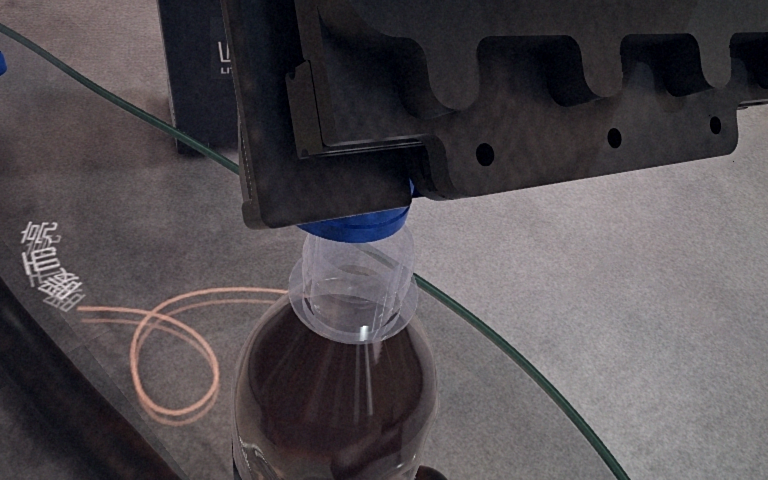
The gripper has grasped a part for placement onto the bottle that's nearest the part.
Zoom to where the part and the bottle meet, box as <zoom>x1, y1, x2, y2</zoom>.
<zoom>190, 90, 490, 390</zoom>
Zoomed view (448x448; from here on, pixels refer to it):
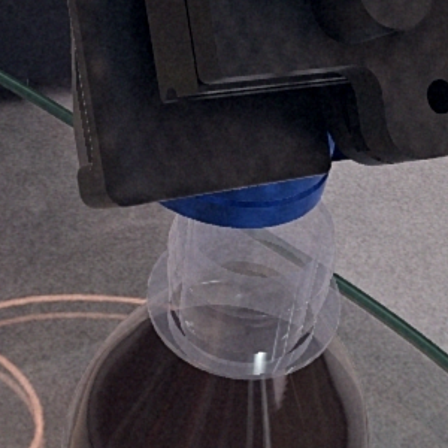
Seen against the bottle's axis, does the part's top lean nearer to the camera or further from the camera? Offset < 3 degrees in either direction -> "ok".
further
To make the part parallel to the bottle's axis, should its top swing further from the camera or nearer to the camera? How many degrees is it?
nearer, 8 degrees
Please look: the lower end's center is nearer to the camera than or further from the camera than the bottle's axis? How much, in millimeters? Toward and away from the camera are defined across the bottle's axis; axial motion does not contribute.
further, 3.4 mm
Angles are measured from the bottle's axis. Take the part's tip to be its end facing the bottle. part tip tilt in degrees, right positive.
-3
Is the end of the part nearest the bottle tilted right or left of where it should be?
left
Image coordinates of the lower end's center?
x=226, y=163
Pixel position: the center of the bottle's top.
x=256, y=224
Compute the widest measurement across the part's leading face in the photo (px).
203 px
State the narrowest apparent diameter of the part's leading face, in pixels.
115 px
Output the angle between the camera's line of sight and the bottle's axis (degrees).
44 degrees
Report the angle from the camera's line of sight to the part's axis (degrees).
55 degrees
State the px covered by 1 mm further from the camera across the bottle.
4.5
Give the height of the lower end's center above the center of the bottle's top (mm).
8.8 mm
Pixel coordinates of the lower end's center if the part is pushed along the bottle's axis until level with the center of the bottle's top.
x=221, y=204
